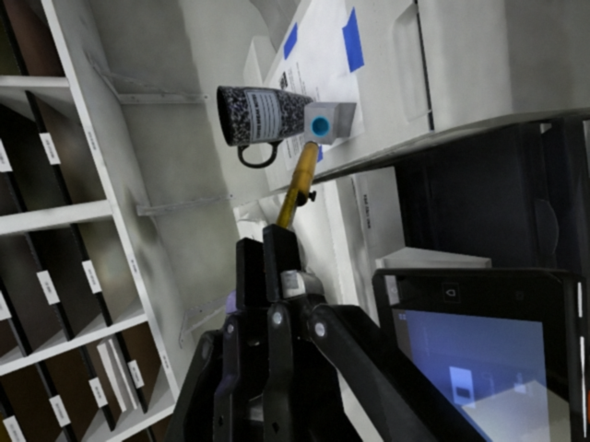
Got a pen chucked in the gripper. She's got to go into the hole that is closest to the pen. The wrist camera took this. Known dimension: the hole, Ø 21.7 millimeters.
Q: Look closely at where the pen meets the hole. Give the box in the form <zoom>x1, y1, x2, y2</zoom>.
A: <zoom>260, 90, 360, 190</zoom>
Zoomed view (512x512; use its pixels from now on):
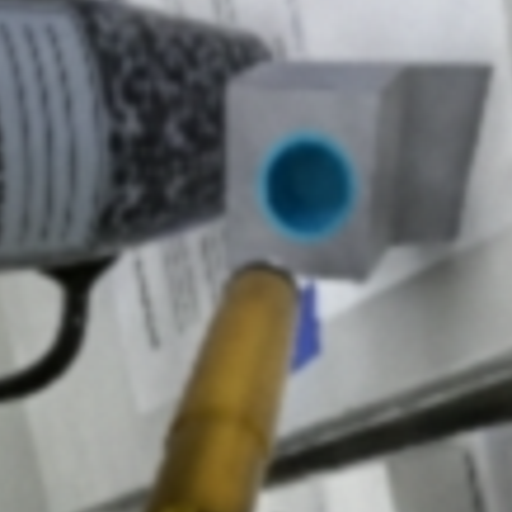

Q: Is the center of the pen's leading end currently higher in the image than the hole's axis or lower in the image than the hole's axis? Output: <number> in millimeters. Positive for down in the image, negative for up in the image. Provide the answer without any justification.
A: 11.8

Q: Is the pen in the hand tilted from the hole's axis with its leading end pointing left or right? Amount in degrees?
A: left, 11°

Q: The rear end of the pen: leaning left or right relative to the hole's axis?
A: right

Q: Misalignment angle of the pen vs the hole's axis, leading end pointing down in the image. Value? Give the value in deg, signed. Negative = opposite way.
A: -1

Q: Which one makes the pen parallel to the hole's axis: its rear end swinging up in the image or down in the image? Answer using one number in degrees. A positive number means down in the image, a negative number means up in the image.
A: -1

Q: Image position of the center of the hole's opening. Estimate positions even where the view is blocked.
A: (306, 188)

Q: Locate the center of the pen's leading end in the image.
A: (271, 269)

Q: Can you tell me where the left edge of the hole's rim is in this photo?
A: (266, 183)

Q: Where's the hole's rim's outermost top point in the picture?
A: (310, 141)

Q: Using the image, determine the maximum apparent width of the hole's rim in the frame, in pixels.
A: 92 px

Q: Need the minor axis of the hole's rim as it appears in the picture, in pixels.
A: 82 px

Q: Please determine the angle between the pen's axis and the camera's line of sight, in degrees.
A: 21°

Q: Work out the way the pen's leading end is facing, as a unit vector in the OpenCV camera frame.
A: [0.18, -0.66, 0.73]

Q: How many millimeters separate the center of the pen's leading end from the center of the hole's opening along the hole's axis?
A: Can't tell exactly from this far: probably 13 to 43 mm. A closer look would settle it.

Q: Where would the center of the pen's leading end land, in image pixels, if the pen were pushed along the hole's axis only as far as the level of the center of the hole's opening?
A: (300, 235)

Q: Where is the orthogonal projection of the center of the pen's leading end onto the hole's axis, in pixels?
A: (276, 219)
